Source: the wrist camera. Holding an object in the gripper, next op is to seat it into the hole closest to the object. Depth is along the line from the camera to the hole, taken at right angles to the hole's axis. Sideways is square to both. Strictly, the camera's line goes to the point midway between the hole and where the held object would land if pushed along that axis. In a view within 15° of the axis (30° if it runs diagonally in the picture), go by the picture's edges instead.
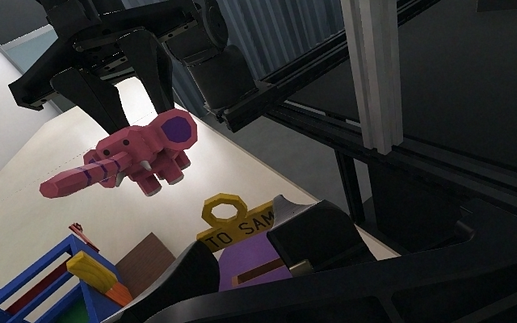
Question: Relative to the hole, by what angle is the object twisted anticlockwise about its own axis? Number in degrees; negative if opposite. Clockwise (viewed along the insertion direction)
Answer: -6

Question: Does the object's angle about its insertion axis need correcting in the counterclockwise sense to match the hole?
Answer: Yes.

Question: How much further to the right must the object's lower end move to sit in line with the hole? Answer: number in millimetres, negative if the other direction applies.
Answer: +3.6

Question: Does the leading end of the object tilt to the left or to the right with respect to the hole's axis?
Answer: Right

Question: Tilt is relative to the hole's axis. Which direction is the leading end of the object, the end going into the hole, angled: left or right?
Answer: right

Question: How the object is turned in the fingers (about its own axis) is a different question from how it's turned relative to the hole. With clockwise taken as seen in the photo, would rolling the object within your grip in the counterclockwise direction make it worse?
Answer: No

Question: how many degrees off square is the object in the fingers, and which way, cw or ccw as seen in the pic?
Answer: 7° cw

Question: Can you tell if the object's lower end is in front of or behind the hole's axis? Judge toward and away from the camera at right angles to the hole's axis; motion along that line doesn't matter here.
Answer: Behind
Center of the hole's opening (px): (274, 264)
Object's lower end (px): (248, 235)
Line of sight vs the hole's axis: 36°
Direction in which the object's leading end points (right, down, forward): [0.47, 0.67, 0.57]
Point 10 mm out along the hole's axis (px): (269, 256)
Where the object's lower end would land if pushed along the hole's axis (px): (265, 261)
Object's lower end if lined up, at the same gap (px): (257, 238)
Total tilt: 7°
